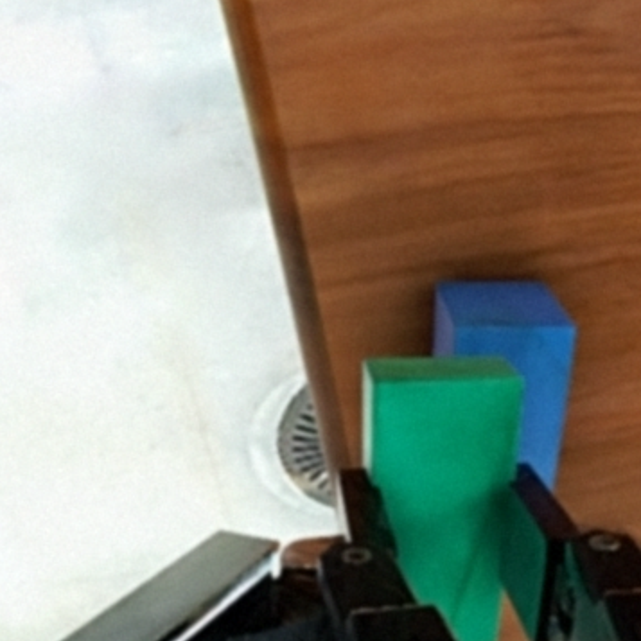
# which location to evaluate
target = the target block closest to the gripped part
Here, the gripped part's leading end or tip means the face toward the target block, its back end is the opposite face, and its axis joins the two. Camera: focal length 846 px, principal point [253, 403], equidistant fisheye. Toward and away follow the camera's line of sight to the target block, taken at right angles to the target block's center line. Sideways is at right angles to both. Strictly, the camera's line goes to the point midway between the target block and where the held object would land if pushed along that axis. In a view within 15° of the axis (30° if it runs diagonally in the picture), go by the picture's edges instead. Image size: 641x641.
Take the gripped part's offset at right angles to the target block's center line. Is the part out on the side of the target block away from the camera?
No
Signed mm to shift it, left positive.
-20.5 mm
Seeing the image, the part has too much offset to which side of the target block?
The left
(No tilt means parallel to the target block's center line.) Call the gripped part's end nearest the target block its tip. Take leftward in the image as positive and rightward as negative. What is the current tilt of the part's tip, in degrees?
5°
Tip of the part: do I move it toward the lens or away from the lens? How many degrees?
Toward the lens, 7°
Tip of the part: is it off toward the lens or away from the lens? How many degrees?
Away from the lens, 7°
